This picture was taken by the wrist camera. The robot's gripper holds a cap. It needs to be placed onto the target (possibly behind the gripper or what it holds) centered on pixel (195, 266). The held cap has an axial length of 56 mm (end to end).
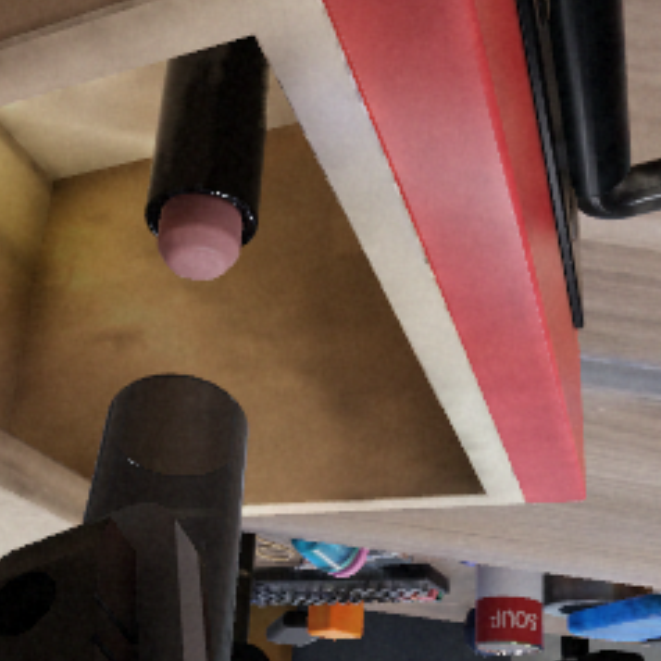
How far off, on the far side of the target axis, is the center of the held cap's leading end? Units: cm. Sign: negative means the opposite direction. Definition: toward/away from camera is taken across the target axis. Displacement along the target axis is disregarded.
0.06
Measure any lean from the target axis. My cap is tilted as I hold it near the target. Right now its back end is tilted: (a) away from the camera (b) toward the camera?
b
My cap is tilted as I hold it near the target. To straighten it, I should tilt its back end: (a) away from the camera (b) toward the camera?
a
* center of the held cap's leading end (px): (177, 428)
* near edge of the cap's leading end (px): (184, 373)
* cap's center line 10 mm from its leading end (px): (168, 484)
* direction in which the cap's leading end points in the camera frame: [0.09, -0.71, 0.69]
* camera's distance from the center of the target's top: 13.0 cm
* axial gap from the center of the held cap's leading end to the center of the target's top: 2.39 cm
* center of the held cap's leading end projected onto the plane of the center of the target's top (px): (196, 268)
